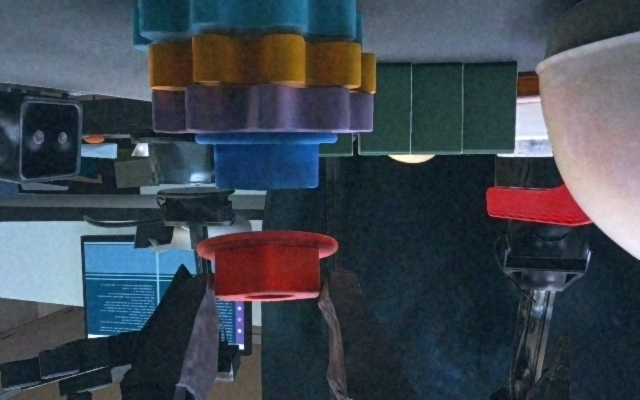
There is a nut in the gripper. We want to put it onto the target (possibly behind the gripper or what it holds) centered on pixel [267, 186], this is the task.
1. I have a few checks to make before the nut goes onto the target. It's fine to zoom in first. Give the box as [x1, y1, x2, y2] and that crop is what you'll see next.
[170, 110, 380, 320]
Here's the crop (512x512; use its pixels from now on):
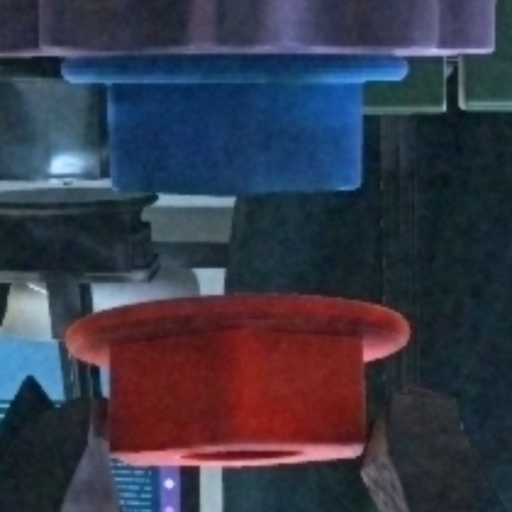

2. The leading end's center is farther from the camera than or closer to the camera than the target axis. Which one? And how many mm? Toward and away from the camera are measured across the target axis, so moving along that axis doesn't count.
Hard to tell from this view: somewhere between 13.0 mm closer and 1.0 mm farther. A closer look or another angle would help.

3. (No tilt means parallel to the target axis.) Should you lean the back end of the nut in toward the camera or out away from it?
away

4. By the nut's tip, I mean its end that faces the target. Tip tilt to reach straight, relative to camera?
21° toward the camera.

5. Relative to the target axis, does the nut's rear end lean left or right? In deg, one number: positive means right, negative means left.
0

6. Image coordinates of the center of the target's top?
(238, 185)

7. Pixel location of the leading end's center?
(240, 326)

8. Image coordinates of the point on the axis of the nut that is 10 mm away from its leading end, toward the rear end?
(241, 425)

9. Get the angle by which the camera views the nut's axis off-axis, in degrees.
80°

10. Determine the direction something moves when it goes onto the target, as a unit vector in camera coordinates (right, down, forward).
[-0.01, -0.99, -0.11]

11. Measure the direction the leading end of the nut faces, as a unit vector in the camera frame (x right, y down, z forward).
[-0.04, -0.96, 0.26]

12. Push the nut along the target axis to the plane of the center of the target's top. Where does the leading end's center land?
(237, 187)

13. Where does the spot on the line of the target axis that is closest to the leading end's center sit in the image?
(241, 323)

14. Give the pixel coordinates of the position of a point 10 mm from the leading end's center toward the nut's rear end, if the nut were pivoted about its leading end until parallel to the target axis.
(242, 422)

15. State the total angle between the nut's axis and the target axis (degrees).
22°
